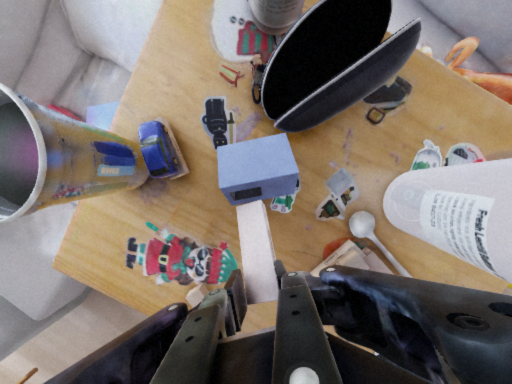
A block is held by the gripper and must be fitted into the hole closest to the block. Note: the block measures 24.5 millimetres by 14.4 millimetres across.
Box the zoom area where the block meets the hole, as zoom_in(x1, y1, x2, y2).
zoom_in(150, 100, 340, 290)
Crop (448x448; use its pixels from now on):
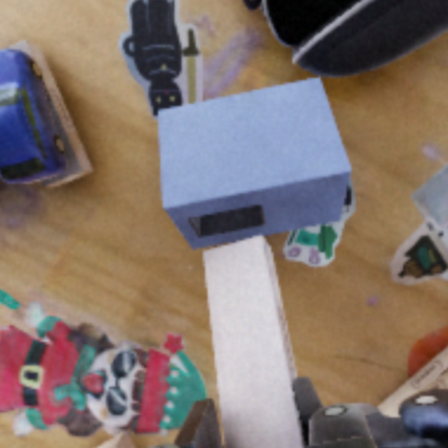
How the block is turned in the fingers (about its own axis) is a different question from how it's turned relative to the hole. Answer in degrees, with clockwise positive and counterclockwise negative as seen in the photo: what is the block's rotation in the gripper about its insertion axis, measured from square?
-11°
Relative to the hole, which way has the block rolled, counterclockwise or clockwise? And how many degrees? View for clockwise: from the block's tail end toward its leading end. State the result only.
Counterclockwise, 10 deg
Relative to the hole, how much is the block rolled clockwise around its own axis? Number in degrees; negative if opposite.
-10
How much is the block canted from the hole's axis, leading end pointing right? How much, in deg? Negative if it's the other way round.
0
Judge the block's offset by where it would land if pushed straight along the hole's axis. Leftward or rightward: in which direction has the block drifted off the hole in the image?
Rightward
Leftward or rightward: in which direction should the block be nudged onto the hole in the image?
Leftward
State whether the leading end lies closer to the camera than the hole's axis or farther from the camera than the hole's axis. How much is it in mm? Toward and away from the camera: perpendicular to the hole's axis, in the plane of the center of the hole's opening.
Farther, 1.2 mm
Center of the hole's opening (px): [228, 221]
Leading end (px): [237, 248]
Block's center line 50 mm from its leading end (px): [259, 383]
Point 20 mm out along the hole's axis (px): [235, 267]
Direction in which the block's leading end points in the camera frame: [-0.16, -0.87, 0.47]
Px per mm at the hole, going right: 2.4
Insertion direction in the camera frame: [-0.15, -0.87, 0.46]
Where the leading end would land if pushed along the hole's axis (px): [233, 222]
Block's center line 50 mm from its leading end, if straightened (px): [257, 383]
